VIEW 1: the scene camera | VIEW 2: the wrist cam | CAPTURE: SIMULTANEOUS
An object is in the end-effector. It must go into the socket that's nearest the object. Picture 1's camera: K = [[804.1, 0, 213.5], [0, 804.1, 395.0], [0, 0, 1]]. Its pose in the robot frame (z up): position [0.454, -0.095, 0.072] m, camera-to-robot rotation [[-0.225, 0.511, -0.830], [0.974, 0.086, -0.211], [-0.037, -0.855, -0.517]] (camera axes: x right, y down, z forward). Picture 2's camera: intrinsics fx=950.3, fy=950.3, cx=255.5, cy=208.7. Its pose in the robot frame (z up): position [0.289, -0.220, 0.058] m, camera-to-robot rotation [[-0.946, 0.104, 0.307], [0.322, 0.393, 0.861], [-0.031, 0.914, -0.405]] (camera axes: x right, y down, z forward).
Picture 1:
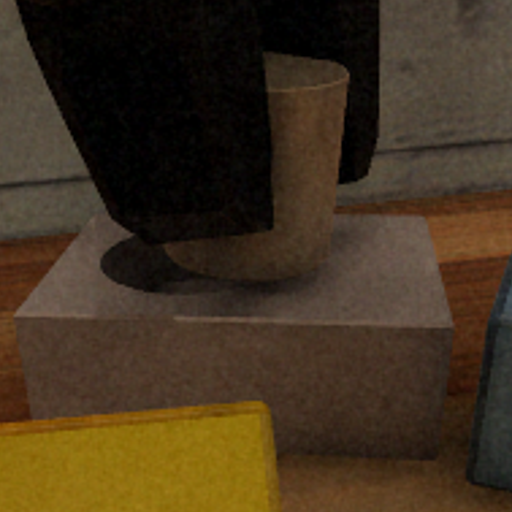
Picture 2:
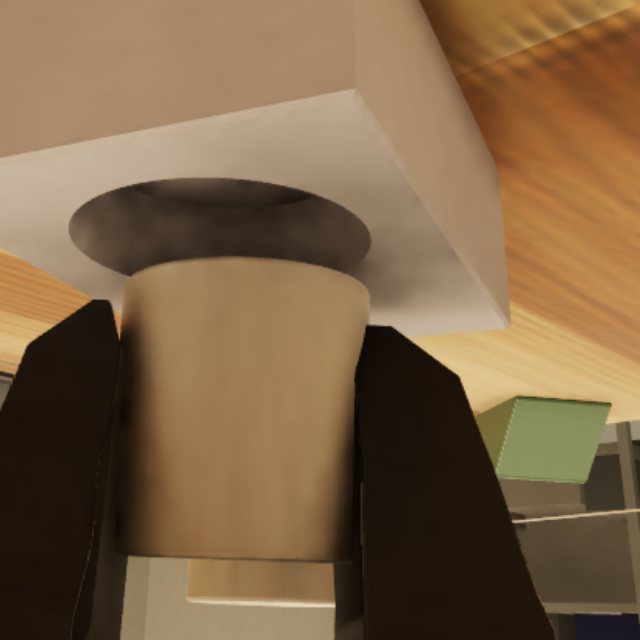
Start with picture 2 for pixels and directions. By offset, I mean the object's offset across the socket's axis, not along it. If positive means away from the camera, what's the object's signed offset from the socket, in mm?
+9.1 mm
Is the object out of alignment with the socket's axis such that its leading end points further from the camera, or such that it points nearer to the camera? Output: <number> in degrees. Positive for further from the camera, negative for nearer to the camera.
-4
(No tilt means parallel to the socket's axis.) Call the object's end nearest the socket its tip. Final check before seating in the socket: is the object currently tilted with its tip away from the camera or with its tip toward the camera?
It is tilted with its tip 4° toward the camera.
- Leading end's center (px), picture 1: (246, 247)
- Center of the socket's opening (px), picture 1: (193, 256)
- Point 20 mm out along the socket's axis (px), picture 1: (186, 140)
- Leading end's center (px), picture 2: (246, 290)
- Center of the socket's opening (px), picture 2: (220, 242)
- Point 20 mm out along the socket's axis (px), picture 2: (210, 428)
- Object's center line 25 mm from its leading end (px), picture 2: (238, 516)
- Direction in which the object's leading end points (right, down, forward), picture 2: [0.03, -0.94, 0.34]
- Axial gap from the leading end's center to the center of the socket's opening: 0.22 cm
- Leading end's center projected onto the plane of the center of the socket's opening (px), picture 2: (247, 272)
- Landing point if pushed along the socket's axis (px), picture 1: (246, 259)
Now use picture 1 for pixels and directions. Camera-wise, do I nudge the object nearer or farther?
farther
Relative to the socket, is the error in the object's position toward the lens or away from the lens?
Toward the lens
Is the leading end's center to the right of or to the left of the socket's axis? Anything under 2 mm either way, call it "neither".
Right
